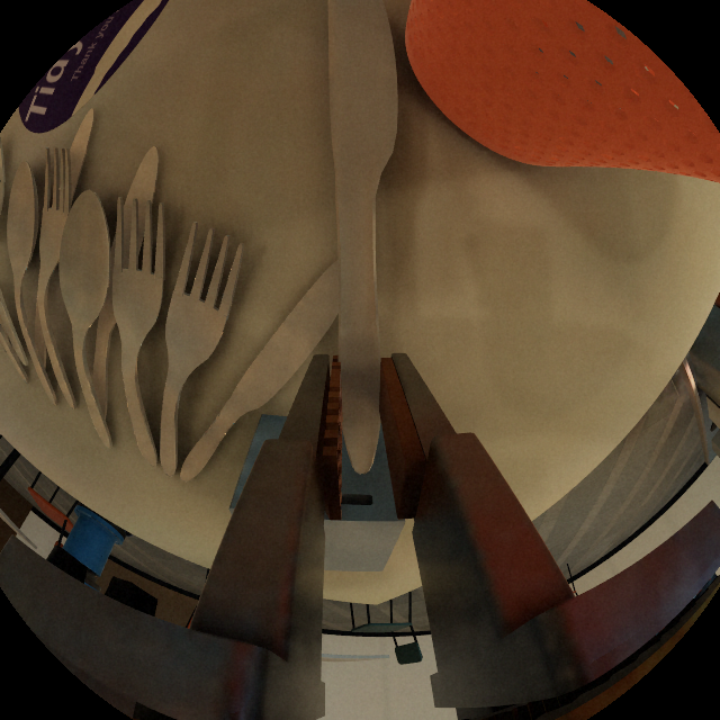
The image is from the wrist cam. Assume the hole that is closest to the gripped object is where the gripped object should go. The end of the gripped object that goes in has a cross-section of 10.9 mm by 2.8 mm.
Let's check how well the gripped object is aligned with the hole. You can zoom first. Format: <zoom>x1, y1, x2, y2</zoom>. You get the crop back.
<zoom>280, 370, 450, 540</zoom>
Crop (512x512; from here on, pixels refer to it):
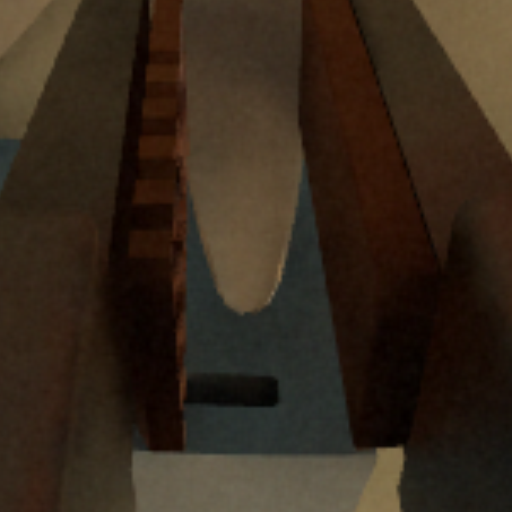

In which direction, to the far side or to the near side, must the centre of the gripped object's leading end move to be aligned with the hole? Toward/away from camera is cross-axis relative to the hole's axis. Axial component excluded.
near side

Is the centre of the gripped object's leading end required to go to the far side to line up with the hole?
no

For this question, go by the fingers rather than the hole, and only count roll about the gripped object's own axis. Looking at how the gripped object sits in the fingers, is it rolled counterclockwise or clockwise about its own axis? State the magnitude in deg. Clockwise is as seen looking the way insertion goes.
counterclockwise, 0.4 deg

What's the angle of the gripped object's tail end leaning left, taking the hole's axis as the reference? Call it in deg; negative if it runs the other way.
7.4

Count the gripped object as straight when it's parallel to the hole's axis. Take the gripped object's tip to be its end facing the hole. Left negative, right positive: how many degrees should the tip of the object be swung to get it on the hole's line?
-7.4°

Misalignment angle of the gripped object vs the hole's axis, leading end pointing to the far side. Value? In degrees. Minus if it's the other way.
-4.5

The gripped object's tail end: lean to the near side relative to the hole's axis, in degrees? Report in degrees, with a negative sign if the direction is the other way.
-4.5

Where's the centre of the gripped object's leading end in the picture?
[247, 306]

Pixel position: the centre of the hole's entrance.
[222, 389]

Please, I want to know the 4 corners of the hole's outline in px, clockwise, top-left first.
[166, 371], [277, 375], [279, 407], [165, 403]

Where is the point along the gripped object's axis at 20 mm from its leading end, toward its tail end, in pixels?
[243, 152]

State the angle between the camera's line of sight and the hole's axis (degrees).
34.0 deg

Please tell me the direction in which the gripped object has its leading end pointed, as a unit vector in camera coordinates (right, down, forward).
[0.02, 0.92, 0.40]

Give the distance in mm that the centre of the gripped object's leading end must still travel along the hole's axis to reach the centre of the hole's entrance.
11.4 mm

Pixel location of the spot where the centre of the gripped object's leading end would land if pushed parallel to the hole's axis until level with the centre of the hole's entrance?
[237, 368]
